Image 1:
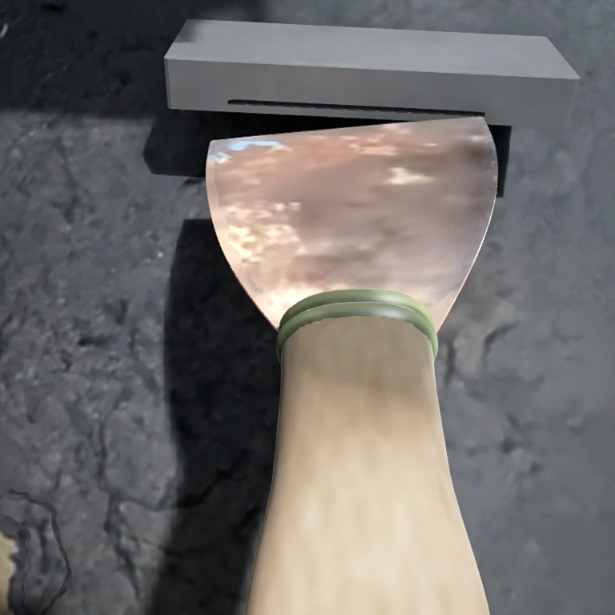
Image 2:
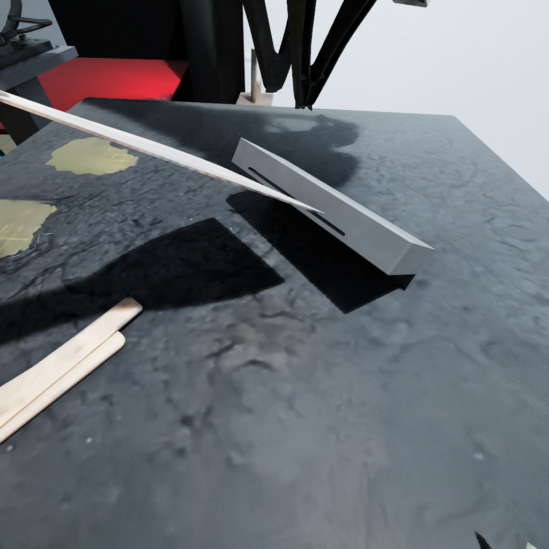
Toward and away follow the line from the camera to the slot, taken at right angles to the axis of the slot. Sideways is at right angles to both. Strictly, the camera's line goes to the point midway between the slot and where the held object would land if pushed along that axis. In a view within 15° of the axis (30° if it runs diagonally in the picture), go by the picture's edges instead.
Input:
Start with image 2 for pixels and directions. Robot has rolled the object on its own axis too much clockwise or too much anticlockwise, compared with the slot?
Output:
anticlockwise
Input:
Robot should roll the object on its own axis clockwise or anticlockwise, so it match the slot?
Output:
clockwise
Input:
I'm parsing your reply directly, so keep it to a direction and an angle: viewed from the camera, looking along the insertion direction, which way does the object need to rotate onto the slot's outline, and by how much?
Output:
clockwise 8°
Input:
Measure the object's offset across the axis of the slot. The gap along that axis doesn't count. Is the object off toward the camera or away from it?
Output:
away
